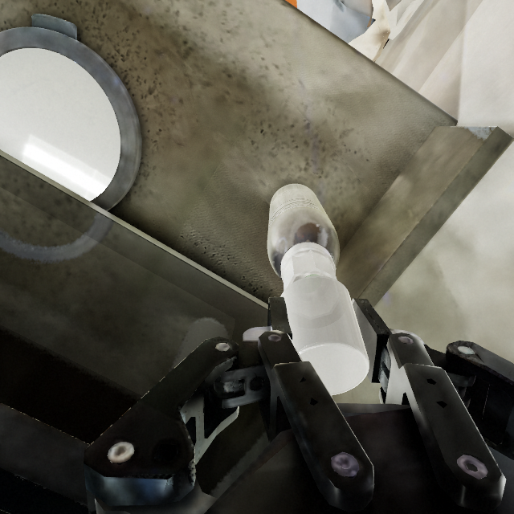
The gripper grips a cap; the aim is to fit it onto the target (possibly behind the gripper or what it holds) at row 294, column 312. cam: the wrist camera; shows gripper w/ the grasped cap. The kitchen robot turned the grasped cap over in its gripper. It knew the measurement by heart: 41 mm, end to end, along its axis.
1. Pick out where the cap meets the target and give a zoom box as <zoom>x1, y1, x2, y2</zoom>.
<zoom>250, 230, 400, 380</zoom>
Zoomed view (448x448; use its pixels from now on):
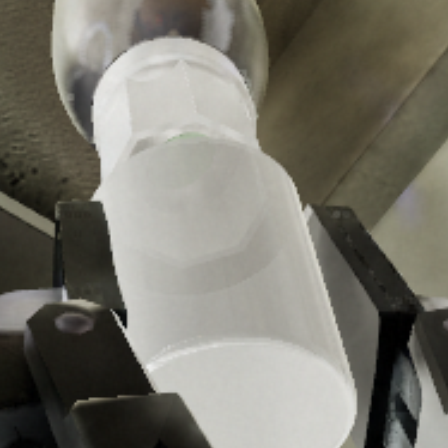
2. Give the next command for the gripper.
Swing the cap's rear end 13.3° toward the camera, pivoting on its leading end. Then push it straight on.
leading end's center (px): [192, 222]
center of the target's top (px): [188, 193]
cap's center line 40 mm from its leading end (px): [233, 418]
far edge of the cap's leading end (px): [209, 296]
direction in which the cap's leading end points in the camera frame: [0.00, -0.55, 0.83]
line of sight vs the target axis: 27.1°
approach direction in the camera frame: [0.05, -0.35, 0.94]
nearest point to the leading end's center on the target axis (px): [192, 214]
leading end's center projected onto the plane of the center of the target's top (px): [187, 201]
